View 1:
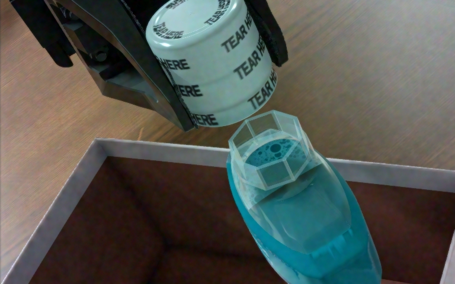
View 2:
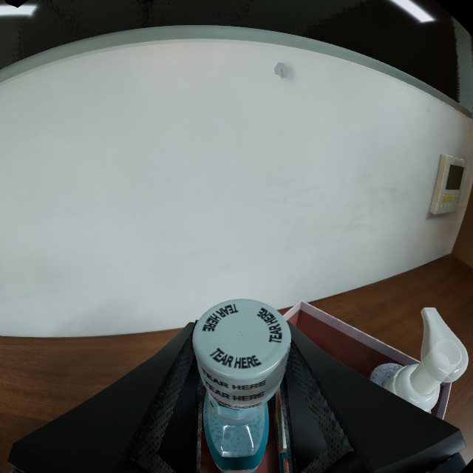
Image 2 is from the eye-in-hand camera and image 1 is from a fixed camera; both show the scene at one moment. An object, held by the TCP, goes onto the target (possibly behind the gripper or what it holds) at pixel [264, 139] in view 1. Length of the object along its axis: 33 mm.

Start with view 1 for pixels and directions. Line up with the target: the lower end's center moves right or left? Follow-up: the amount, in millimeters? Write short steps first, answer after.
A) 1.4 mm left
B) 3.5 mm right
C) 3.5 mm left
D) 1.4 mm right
Lower end at [231, 95], target at [264, 139]
Gap along the axis ≈ 21.1 mm
Pushed straight on, it lands at [252, 138]
Its miss has a component of 10.4 px left
Scale that way ≈ 2.99 px/mm
Offset = 10.4 / 2.99 = 3.5 mm
Answer: B
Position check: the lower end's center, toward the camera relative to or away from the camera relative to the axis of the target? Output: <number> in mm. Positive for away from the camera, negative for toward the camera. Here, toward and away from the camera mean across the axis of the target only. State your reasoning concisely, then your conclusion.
View 1: lower end at [231, 95], target at [264, 139]
View 2: lower end at [242, 374], target at [235, 389]
Let g be the gap along the axis, d the offset away from view 1's camera, and s the offset to the right in view 1
s ≈ -3.5 mm
In view 1 it looks 17.2 mm out along the axis: 0.72 g + 0.69 d + 0.01 s = 17.2
In view 2 it looks 6.2 mm out along the axis: 0.44 g - 0.89 d + 0.13 s = 6.2
Solving: g = 21.1 mm, d = 3.0 mm
Answer: 3.0
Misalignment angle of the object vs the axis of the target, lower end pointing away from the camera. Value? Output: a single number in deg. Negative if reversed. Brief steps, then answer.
Lower end at [231, 95]
30 mm back along its center line: [194, 19]
If it were straight, that would be at [197, 24]
The difference has a component of 5.9 px away from the camera
At about 1.93 px/mm, that's 5.9 / 1.93 = 3.1 mm
Its back end leans asin(3.1 / 30) = 6° that way, so its lower end points toward the camera
Answer: -6
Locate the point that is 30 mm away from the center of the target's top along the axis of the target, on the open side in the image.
[234, 75]
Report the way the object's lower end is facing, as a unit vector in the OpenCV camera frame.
[0.36, 0.71, 0.60]
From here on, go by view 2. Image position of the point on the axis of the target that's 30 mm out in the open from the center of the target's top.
[234, 357]
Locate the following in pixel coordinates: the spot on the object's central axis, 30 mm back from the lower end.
[241, 337]
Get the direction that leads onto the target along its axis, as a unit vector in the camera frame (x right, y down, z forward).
[0.01, 0.89, 0.46]
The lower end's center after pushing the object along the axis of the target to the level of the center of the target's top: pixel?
[241, 395]
